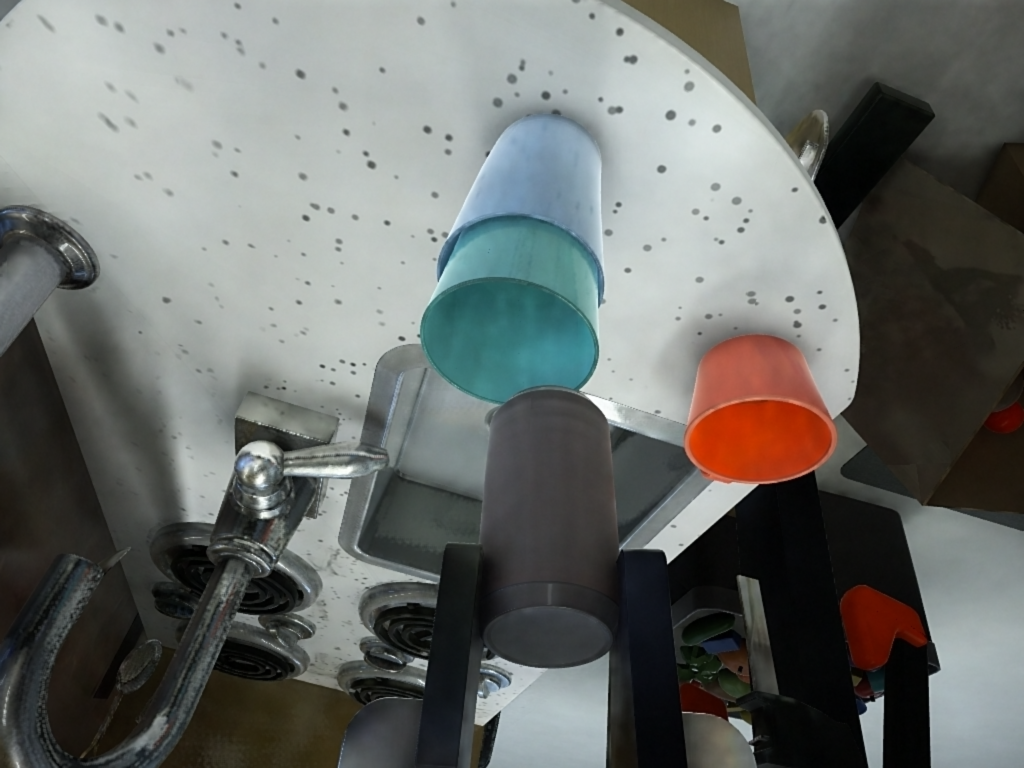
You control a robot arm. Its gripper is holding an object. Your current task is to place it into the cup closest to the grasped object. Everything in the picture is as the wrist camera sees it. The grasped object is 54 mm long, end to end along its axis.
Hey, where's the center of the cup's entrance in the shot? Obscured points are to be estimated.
(508, 347)
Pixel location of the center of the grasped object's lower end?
(549, 421)
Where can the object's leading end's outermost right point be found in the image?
(601, 427)
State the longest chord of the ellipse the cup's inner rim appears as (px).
172
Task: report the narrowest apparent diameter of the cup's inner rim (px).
117
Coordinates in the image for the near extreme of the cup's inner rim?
(517, 283)
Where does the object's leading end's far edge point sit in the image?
(542, 455)
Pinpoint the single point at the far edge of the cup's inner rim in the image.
(500, 401)
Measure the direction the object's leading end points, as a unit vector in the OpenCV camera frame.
[0.04, -0.69, 0.73]
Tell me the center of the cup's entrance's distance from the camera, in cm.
18.3 cm
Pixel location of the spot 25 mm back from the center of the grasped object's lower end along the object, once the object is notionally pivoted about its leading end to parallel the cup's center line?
(535, 513)
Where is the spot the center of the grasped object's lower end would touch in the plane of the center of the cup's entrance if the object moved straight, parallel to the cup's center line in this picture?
(560, 344)
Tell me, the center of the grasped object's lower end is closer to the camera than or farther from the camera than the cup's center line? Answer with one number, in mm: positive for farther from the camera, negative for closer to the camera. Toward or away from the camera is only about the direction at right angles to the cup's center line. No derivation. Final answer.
-5
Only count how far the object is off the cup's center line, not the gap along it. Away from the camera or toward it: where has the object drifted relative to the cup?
Toward it
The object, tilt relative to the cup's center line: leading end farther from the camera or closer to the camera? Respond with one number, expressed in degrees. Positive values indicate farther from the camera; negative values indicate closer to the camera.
6.3
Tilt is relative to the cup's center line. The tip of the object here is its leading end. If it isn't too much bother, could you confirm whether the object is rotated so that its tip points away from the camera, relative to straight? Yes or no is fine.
Yes
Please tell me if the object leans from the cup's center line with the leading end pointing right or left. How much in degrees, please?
5.5° left
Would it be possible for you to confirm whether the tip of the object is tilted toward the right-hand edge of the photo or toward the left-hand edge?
It is tilted toward the left-hand edge.
